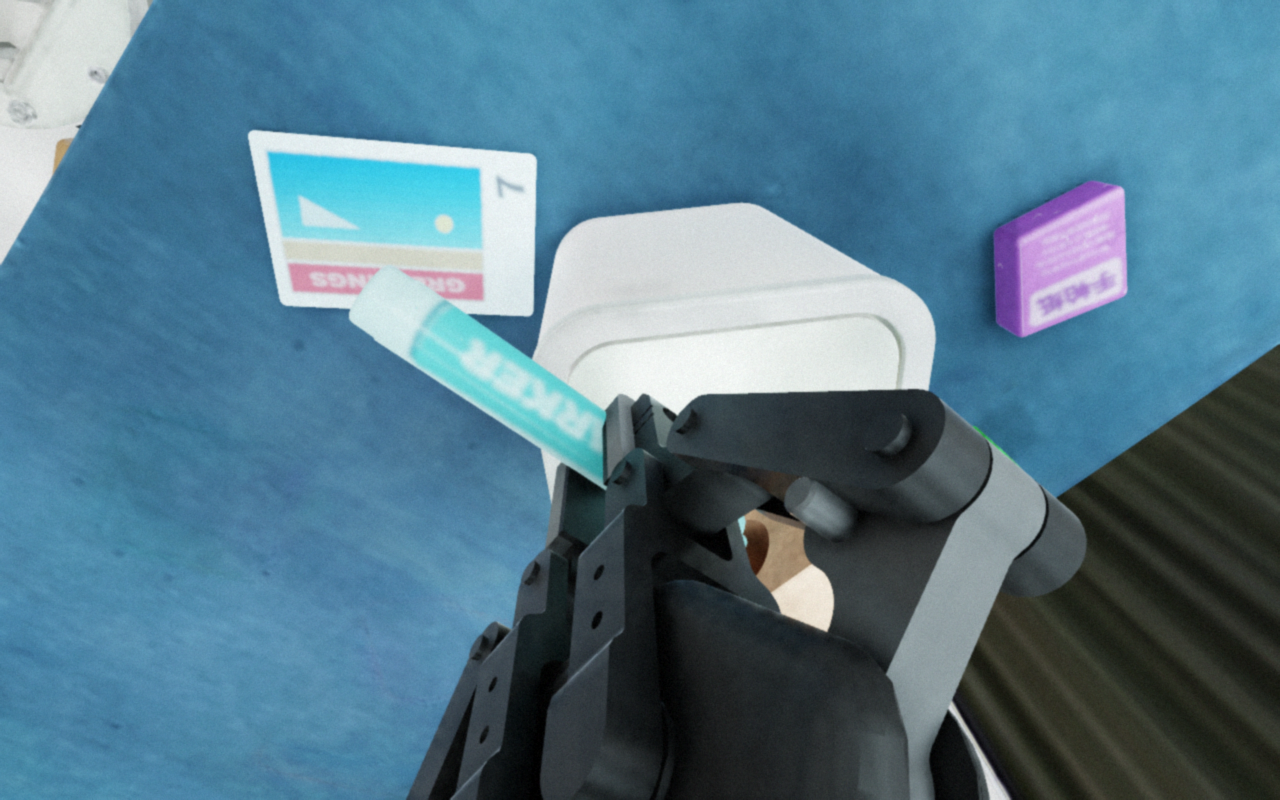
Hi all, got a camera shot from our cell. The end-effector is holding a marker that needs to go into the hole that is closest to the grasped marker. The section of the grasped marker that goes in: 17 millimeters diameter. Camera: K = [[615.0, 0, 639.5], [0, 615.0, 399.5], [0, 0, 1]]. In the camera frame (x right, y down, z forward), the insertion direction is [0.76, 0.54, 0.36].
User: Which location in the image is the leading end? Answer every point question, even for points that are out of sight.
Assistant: (745, 545)
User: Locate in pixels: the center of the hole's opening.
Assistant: (739, 554)
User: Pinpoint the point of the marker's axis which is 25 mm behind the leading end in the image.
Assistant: (677, 499)
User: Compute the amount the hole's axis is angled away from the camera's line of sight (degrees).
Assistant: 54
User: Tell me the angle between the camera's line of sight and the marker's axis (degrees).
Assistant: 59
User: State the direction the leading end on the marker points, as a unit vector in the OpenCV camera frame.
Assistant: [0.78, 0.56, 0.28]
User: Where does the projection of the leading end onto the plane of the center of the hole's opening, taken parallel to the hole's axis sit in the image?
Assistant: (748, 547)
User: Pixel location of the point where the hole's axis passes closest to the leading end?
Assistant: (736, 552)
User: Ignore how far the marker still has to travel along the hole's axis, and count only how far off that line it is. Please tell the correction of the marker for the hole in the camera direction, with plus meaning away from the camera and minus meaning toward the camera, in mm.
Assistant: +1.8 mm
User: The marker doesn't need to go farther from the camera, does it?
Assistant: Yes, it does.
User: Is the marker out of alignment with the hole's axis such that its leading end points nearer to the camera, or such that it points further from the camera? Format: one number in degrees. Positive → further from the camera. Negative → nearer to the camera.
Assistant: -5
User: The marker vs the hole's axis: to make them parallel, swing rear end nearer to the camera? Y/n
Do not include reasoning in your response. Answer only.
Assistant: yes
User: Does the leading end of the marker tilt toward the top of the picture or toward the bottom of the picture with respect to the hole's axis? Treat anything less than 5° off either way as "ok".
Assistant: ok
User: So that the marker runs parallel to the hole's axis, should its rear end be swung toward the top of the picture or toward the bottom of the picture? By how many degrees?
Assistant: 1° down
